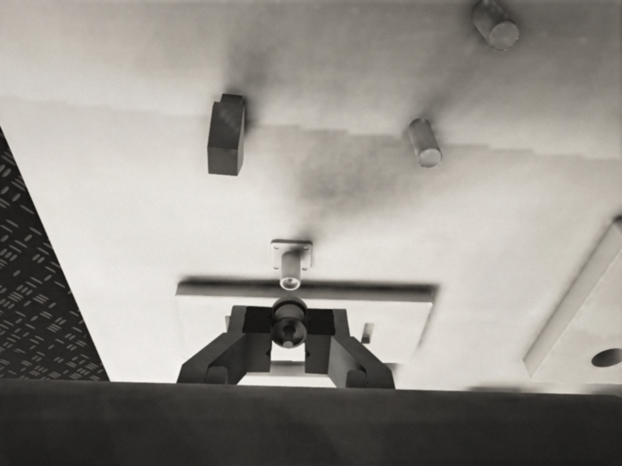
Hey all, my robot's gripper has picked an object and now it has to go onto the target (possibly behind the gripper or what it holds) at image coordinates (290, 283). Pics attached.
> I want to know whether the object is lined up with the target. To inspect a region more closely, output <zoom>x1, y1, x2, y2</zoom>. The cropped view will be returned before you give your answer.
<zoom>210, 230, 370, 390</zoom>
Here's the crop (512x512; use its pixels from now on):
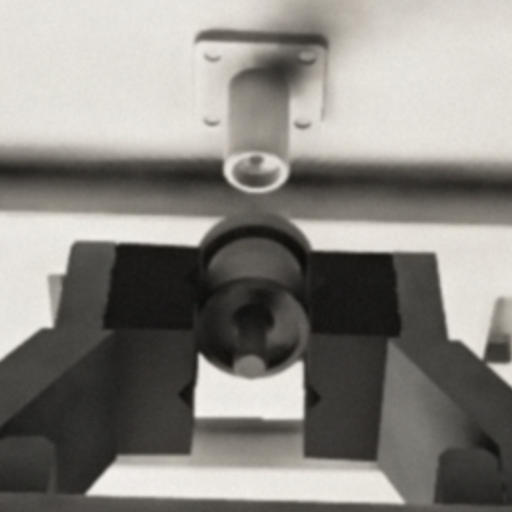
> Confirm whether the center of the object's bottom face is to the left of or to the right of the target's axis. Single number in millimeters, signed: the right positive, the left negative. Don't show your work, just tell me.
0.1
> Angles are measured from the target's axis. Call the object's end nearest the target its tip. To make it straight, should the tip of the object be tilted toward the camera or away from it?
The tip should be tilted 22° toward the camera.
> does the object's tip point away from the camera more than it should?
yes
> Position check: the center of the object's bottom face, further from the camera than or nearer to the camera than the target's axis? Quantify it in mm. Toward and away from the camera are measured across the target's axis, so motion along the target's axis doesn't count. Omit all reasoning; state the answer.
further, 1.5 mm
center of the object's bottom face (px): (255, 262)
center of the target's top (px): (256, 172)
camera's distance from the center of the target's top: 19.4 cm
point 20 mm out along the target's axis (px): (252, 300)
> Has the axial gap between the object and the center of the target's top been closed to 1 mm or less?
no
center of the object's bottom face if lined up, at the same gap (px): (254, 254)
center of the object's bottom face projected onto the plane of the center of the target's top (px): (257, 180)
